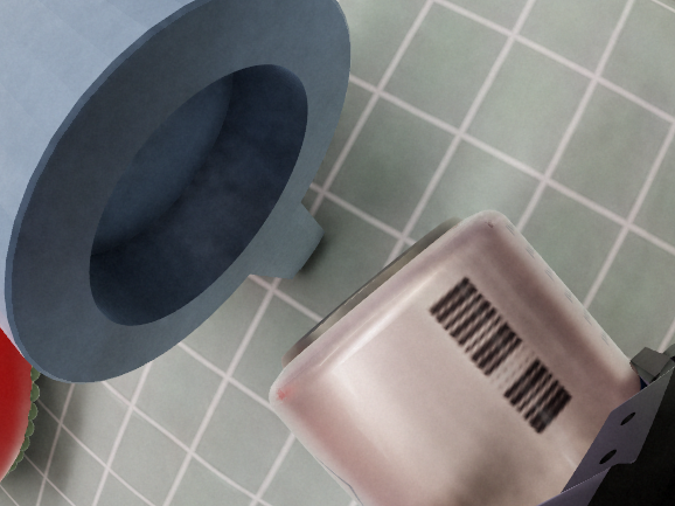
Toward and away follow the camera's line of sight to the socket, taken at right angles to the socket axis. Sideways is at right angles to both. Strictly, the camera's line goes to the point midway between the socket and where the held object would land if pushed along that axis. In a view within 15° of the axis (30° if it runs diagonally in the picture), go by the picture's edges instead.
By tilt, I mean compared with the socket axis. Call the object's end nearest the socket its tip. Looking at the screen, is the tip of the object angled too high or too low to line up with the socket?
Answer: Too high
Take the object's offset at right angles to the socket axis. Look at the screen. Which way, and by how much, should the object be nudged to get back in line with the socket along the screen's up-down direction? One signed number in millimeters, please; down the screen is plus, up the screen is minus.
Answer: +6.0 mm
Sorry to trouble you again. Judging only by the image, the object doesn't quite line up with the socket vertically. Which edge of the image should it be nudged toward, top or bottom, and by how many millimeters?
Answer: Bottom, 6.0 mm
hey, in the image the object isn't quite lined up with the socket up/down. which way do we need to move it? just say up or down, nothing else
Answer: down
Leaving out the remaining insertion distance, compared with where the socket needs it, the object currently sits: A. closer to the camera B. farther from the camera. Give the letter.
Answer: B
